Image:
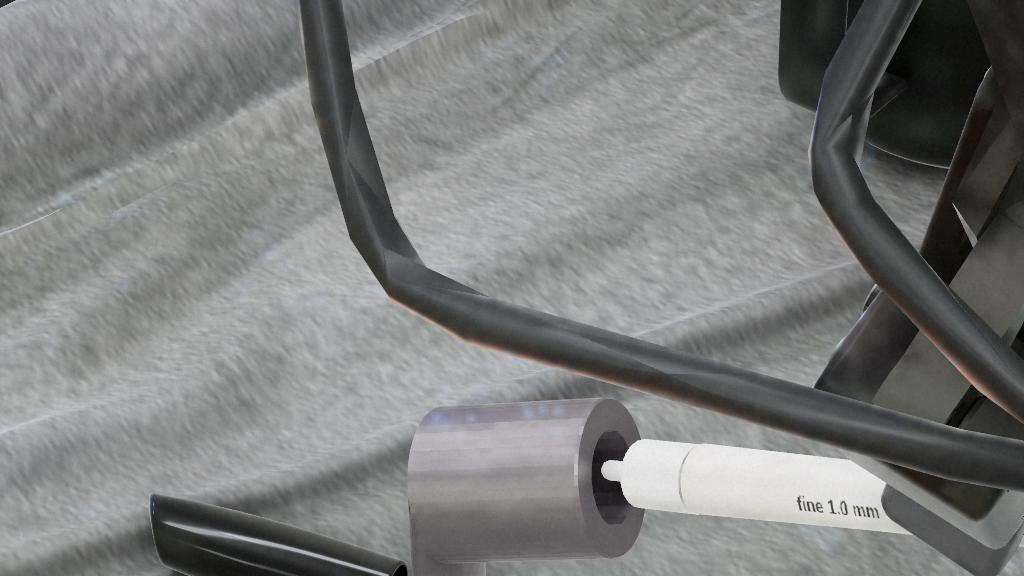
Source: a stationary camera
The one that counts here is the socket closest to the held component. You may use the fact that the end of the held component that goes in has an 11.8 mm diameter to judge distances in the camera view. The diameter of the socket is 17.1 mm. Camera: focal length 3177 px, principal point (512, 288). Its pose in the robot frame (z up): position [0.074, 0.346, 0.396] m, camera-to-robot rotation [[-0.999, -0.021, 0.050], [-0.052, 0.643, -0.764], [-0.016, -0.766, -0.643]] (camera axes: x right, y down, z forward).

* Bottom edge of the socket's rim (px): (615, 526)
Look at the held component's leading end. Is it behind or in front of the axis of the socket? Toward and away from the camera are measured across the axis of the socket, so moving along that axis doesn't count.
In front
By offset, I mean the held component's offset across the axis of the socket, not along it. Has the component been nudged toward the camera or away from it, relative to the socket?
Toward it
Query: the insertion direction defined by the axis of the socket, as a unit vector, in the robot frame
[0.91, -0.26, -0.33]
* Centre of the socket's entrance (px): (613, 477)
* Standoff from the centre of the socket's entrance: 1.7 mm
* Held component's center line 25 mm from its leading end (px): (717, 481)
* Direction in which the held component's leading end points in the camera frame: [-0.75, -0.04, 0.66]
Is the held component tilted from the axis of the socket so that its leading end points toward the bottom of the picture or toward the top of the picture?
Up
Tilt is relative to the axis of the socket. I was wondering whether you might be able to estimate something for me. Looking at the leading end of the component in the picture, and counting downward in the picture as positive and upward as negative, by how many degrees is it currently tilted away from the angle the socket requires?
-7°
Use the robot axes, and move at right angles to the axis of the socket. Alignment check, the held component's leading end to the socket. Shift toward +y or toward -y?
-y
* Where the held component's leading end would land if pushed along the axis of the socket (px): (595, 469)
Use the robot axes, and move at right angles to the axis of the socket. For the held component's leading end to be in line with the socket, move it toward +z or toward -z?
-z
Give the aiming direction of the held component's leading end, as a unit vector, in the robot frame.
[0.78, -0.50, -0.38]
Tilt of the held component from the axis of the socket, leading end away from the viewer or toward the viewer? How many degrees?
14° away
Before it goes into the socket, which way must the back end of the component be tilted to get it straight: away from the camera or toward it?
The back end must be tilted 14° away from the camera.
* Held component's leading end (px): (603, 469)
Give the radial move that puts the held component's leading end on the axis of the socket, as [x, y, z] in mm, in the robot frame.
[-3.1, -3.7, -5.4]
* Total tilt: 15°
